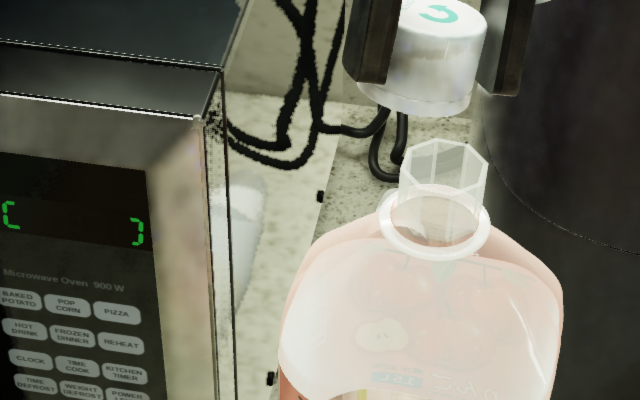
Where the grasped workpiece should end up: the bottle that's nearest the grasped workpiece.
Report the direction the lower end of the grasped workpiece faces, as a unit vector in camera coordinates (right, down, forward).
[-0.17, 0.84, 0.52]

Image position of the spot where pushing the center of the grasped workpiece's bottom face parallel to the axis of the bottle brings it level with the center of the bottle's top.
(405, 164)

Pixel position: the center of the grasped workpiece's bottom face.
(412, 90)

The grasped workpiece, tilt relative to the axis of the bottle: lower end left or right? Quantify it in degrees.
Left, 7°

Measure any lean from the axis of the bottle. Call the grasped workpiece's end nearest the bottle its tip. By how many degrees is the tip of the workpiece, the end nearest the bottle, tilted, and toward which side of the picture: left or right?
7° to the left

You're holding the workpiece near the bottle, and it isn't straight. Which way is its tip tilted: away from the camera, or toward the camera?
toward

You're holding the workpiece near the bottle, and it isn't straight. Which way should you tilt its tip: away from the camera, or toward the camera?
away

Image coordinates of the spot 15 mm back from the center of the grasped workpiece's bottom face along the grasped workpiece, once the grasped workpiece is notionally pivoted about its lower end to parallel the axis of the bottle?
(416, 44)

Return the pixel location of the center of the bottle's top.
(444, 166)

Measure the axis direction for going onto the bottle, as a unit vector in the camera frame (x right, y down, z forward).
[-0.02, 0.74, 0.67]

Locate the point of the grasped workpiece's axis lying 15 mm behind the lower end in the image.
(424, 39)
